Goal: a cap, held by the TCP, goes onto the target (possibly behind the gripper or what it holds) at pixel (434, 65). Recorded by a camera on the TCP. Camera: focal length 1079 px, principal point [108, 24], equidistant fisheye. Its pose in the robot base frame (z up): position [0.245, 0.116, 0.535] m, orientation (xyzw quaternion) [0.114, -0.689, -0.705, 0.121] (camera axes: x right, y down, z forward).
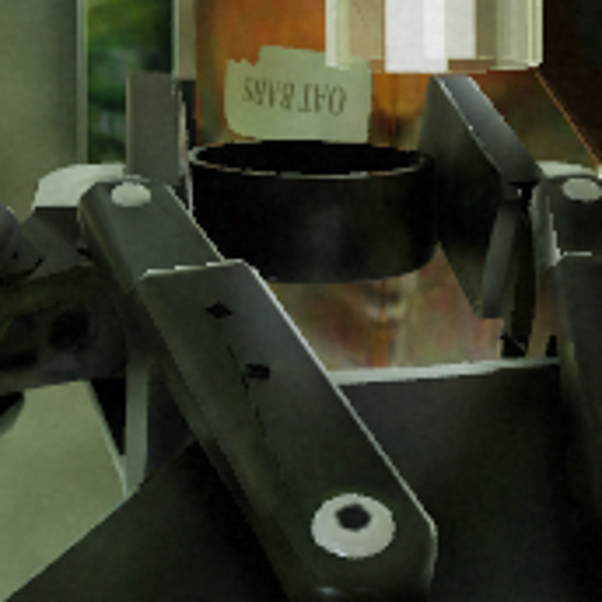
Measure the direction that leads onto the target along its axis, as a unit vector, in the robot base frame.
[0.00, 0.00, -1.00]
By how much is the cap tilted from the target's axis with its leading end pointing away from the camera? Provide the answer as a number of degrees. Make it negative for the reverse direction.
-0.6
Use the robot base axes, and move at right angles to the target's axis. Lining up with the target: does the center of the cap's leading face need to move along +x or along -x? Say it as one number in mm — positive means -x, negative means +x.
18.6
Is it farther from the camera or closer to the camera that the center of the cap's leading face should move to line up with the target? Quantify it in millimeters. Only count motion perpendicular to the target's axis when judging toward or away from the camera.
Hard to tell from this view: somewhere between 16.0 mm closer and 10.0 mm farther. A closer look or another angle would help.
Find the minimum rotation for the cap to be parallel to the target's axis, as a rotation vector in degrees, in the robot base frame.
[1, 0, 0]
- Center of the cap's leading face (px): [309, 154]
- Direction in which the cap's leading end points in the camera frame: [-0.01, -1.00, -0.03]
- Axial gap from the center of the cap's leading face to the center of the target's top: 13.2 mm
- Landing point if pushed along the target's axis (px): [309, 66]
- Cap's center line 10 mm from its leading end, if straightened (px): [307, 219]
